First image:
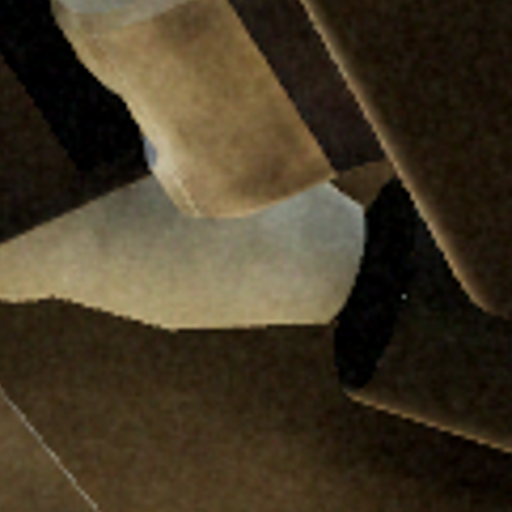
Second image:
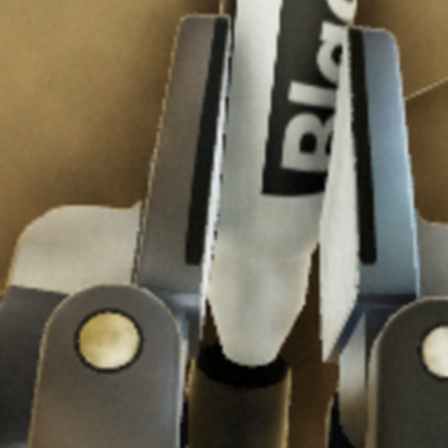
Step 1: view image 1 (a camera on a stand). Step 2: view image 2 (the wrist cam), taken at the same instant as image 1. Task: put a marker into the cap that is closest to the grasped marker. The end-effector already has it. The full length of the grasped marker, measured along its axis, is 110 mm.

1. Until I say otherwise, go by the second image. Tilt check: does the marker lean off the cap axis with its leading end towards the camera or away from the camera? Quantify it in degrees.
away, 4°
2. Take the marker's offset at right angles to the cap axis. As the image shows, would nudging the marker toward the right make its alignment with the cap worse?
Yes
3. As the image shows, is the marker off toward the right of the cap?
Yes
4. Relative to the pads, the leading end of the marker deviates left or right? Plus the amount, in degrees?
0°
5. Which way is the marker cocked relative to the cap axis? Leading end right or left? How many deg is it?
right, 1°
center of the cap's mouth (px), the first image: (377, 284)
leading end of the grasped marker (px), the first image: (339, 263)
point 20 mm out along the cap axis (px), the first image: (87, 214)
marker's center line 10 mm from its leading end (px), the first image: (199, 221)
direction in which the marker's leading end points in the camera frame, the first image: [0.94, 0.26, 0.22]
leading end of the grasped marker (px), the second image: (249, 351)
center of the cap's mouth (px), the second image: (241, 365)
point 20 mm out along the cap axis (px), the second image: (257, 246)
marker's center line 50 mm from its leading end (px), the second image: (286, 20)
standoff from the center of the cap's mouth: 2.7 mm
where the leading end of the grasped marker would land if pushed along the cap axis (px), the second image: (247, 366)
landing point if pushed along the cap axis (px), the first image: (378, 272)
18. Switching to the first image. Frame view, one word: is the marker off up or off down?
up
